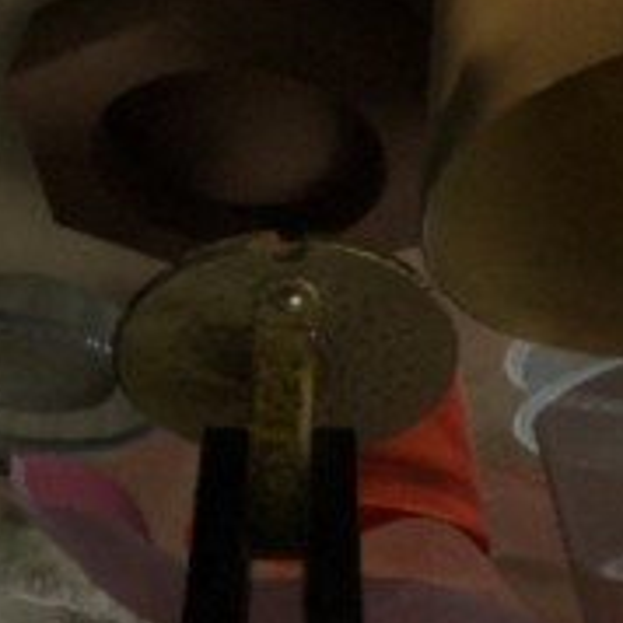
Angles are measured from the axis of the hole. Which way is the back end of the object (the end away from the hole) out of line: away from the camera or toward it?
Toward it
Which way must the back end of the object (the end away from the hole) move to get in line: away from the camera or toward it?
Away from the camera
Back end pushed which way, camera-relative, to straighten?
Away from the camera.
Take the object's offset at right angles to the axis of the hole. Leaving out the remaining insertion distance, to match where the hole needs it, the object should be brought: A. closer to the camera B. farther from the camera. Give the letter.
A
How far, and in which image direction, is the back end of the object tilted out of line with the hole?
3.6° to the right
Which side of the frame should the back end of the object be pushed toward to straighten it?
Left
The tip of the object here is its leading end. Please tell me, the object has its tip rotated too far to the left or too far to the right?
Too far to the left.
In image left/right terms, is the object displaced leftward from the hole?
No
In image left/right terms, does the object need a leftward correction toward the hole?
Yes
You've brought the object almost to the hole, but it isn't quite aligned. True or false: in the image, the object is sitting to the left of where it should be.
False
